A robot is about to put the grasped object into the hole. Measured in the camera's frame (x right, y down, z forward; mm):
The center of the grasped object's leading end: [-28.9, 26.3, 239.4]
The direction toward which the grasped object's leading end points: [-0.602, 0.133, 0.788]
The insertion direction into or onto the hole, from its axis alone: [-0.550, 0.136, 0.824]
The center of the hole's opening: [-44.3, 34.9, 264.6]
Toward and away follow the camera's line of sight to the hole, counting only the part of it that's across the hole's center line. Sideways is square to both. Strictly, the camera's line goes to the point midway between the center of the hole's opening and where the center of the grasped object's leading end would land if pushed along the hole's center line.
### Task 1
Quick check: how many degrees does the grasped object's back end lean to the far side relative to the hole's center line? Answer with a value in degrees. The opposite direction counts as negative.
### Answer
3.6

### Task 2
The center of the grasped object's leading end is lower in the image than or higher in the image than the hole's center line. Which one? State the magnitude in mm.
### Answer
higher, 4 mm

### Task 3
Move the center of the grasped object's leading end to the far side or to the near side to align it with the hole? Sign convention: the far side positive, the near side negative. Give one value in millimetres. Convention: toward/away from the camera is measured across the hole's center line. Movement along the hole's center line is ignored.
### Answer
1
